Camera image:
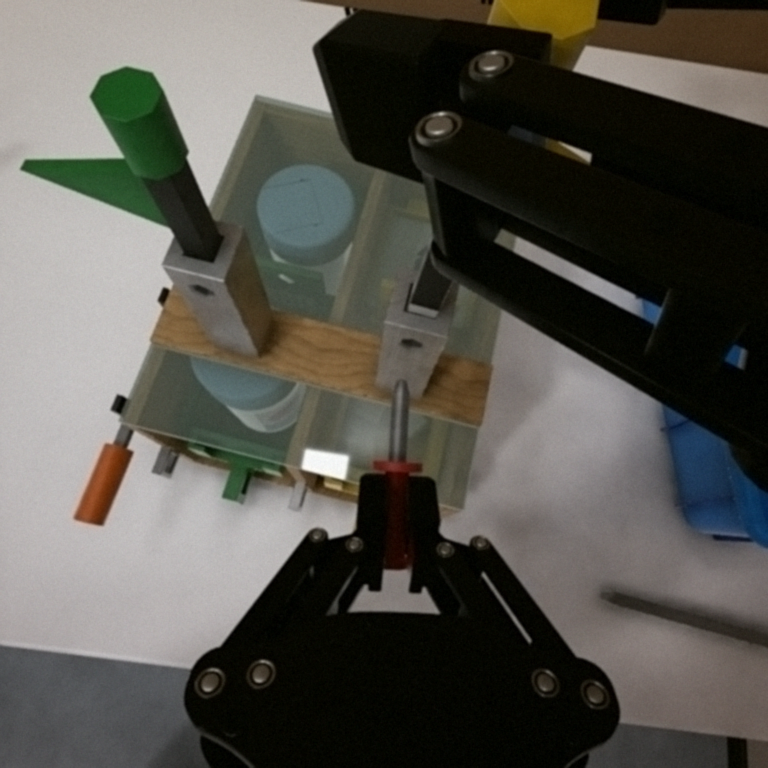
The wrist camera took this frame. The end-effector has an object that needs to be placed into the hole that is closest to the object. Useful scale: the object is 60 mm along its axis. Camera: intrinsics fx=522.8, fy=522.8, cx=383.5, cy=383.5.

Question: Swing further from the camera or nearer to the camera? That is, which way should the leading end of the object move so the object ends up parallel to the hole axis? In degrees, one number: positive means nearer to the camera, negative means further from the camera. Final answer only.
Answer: -10
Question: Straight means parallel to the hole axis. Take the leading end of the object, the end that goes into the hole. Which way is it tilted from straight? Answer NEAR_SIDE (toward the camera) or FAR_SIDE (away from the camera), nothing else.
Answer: NEAR_SIDE
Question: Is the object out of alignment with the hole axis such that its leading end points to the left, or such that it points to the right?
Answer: Left
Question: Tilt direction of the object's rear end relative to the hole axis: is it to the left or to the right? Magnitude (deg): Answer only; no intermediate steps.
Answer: Right, 11°
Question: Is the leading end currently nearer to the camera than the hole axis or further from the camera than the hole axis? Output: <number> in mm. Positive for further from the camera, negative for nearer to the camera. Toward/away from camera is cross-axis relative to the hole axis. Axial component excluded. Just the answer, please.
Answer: +8.7
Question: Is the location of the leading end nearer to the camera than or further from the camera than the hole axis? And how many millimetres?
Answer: Further, 8.7 mm
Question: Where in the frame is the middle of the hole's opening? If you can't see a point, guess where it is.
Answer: (411, 344)
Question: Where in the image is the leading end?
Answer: (401, 380)
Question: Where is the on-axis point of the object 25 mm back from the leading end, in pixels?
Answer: (397, 455)
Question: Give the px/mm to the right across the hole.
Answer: 3.1
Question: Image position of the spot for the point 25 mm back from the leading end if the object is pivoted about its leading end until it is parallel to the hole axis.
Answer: (383, 452)
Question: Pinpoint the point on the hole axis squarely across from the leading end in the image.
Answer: (404, 371)
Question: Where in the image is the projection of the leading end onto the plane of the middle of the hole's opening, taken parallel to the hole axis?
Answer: (408, 354)
